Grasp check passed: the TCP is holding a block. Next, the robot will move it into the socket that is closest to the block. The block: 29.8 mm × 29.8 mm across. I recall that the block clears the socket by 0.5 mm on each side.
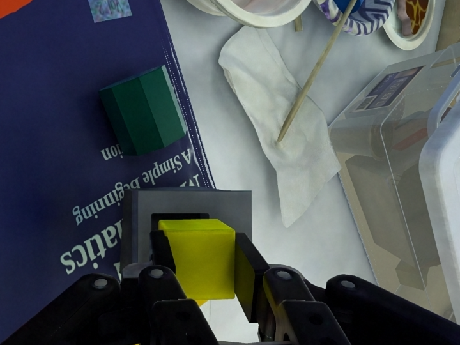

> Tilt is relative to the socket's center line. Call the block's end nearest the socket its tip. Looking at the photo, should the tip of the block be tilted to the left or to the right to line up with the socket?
To the left.
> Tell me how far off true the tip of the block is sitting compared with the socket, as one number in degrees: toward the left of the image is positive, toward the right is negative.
-4°
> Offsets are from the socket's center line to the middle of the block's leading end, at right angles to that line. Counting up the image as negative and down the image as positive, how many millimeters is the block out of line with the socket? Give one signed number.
+1.9 mm
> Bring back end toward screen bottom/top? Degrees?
Toward screen top, 5°
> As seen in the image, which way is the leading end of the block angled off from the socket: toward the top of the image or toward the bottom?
top
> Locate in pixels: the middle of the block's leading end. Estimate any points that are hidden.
(188, 249)
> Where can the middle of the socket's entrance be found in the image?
(180, 243)
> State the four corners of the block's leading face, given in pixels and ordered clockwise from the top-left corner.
(158, 219), (218, 218), (218, 277), (158, 279)
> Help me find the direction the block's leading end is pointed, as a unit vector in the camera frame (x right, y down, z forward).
[-0.05, -0.04, 1.00]
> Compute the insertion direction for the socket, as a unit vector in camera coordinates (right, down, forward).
[-0.12, 0.05, 0.99]
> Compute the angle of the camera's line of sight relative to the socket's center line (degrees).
14°
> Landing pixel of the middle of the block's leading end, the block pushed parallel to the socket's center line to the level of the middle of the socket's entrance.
(184, 246)
